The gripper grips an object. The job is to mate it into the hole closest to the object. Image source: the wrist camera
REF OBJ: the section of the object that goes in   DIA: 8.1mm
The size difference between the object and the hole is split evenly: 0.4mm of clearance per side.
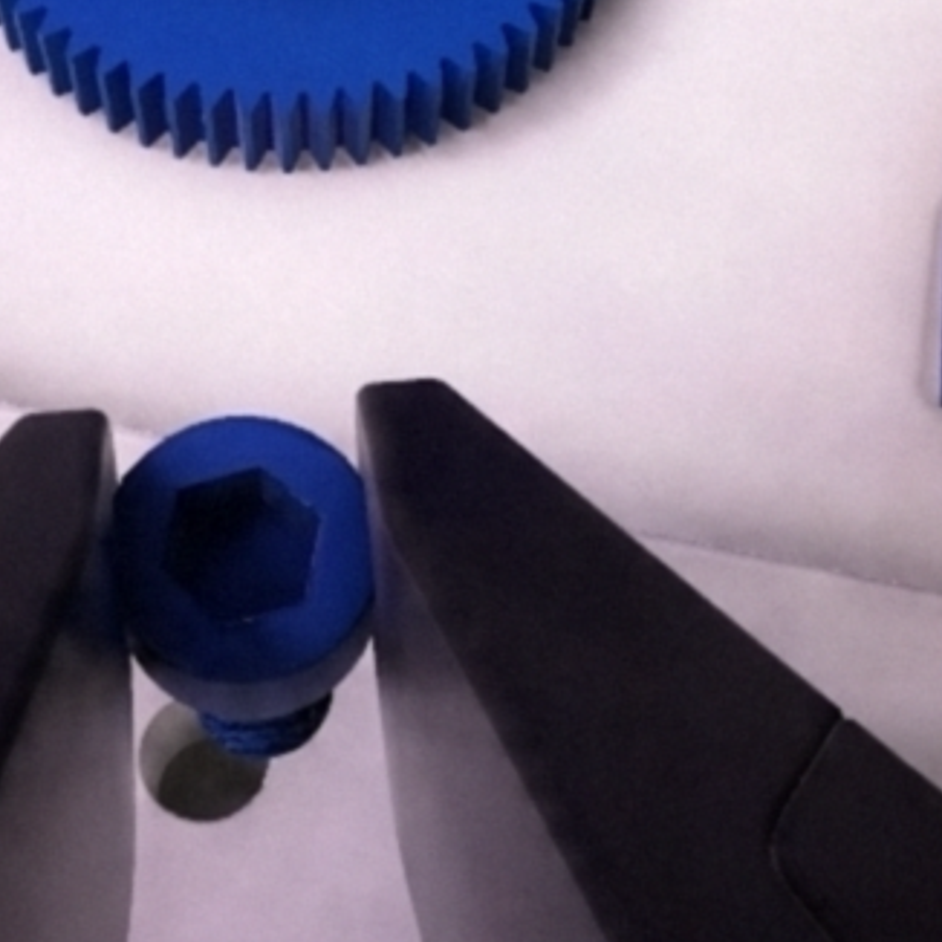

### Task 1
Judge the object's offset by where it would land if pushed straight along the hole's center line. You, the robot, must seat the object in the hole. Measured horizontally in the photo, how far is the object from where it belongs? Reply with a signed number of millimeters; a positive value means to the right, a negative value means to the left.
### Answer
+5.0 mm
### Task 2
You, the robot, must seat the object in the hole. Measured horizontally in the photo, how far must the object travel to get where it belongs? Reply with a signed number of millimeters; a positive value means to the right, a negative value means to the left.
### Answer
-5.0 mm
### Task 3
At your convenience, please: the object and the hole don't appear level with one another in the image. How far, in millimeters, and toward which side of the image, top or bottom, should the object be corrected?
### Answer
Toward the top, 1.9 mm
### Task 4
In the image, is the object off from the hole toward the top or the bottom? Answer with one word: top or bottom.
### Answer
bottom
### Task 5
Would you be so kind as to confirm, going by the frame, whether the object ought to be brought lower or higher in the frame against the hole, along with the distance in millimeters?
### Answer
Higher, 1.9 mm
